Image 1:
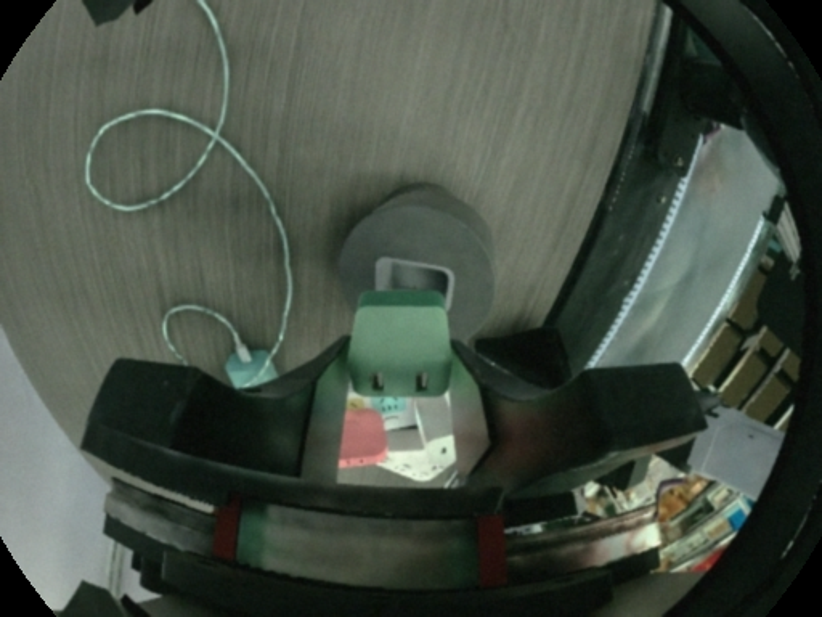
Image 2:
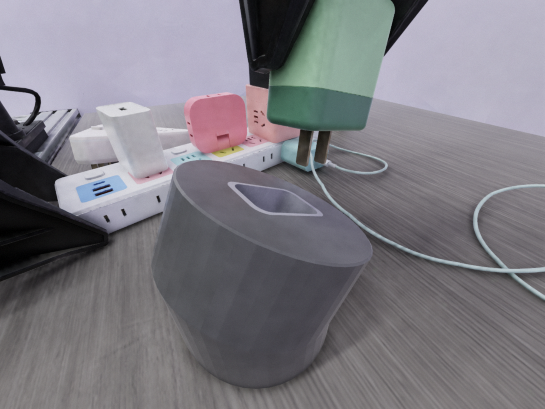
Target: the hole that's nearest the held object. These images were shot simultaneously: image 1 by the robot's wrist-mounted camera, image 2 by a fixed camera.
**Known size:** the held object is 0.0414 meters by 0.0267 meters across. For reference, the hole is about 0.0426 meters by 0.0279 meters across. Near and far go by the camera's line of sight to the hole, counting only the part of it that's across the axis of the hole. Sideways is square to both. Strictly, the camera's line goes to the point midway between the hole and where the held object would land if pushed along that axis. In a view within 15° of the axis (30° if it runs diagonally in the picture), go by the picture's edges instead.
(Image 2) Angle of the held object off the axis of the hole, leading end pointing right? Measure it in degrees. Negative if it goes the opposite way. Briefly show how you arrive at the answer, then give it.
Leading end at [310, 163]
50 mm back along its center line: [333, 29]
If it were straight, that would be at [366, 43]
The difference has a component of 34.8 px left
At about 2.66 px/mm, that's 34.8 / 2.66 = 13.1 mm
Its rear end leans asin(13.1 / 50) = 15° that way, so its leading end points right
Answer: 15
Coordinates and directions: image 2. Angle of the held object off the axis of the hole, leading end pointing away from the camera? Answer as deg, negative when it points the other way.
7
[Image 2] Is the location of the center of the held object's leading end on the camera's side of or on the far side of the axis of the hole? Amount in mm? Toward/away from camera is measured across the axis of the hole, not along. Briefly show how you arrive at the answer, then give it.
Image 2: leading end at [310, 163], hole at [278, 199]
Image 1: leading end at [402, 290], hole at [413, 286]
Let g be the gap along the axis, d the offset away from image 2's camera, and s the offset to the right in image 2
s ≈ 7.4 mm
In image 2 it looks 20.7 mm out along the axis: 0.96 g + 0.29 d - 0.01 s = 20.7
In image 1 it looks 4.8 mm out along the axis: 0.52 g + 0.75 d - 0.41 s = 4.8
Solving: g = 23.4 mm, d = -5.8 mm
Answer: 5.8 mm to the camera's side
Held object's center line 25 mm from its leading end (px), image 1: [401, 321]
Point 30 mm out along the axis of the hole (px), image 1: [399, 311]
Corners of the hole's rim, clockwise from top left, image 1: [380, 259], [450, 271], [444, 311], [379, 298]
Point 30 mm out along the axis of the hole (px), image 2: [302, 143]
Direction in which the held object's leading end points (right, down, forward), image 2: [-0.10, 0.91, 0.41]
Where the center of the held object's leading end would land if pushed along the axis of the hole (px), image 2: [290, 208]
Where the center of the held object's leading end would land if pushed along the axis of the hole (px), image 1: [413, 272]
